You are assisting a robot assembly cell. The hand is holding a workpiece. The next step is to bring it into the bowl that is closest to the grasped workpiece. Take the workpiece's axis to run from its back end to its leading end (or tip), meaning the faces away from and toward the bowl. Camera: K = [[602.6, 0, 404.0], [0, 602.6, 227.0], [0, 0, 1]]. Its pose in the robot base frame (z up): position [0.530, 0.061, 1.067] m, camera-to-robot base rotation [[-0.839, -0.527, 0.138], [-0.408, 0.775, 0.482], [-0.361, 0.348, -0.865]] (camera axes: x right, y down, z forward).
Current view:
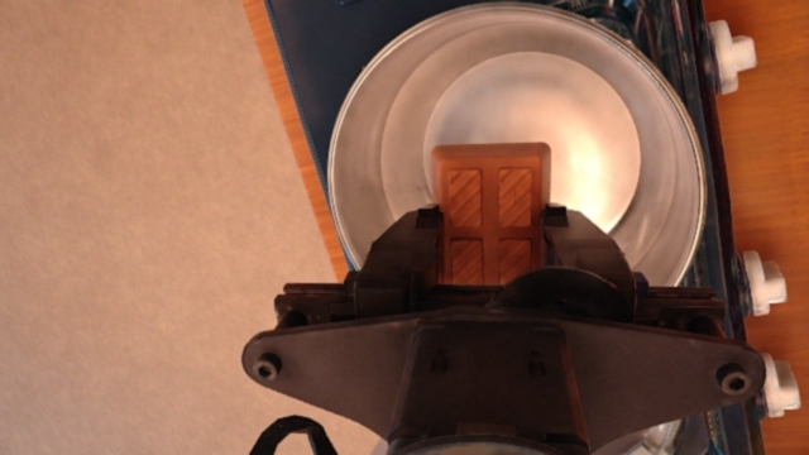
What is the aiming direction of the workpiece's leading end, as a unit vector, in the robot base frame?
[0.17, 0.16, -0.97]

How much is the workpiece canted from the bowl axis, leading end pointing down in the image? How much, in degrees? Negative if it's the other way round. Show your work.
Leading end at [491, 252]
10 mm back along its center line: [491, 263]
If it were straight, that would be at [483, 265]
The difference has a component of 2.1 px up in the image
At about 3.08 px/mm, that's 2.1 / 3.08 = 0.7 mm
Its back end leans asin(0.7 / 10) = 4° that way, so its leading end points down in the image
So: 4

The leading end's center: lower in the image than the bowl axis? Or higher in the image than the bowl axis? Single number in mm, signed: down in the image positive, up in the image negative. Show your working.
Leading end at [491, 252], bowl at [496, 202]
Gap along the axis ≈ 7.4 mm
Pushed straight in, it lands at [496, 243]
Its miss has a component of 40.1 px down in the image
Scale that way ≈ 2.95 px/mm
Offset = 40.1 / 2.95 = 13.6 mm
So: 13.6

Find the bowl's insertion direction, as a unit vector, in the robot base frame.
[0.00, 0.00, -1.00]

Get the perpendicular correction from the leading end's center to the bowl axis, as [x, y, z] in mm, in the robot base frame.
[6.7, -11.9, 0.0]

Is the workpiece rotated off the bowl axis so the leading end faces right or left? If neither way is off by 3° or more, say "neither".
left

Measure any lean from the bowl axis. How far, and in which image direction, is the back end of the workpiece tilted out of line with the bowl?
13° to the right

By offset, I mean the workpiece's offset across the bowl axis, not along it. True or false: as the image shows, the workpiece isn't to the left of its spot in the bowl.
True

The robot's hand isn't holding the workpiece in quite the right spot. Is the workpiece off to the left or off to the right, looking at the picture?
It's off to the right.

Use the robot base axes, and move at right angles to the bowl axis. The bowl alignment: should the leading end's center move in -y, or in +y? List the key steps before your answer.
Move right ≈ -0.9 mm, along [-0.90, -0.44, 0.00]
Move down in the image ≈ -13.6 mm, along [-0.44, 0.90, 0.00]
y: -0.9 × -0.44 + -13.6 × 0.9 = -11.8 mm
So: -y
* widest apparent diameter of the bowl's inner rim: 367 px
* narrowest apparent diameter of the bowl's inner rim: 340 px
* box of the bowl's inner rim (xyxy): [335, 13, 694, 358]
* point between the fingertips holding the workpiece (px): [490, 246]
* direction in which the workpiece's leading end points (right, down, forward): [0.14, -0.31, 0.94]
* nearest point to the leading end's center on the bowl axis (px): [490, 210]
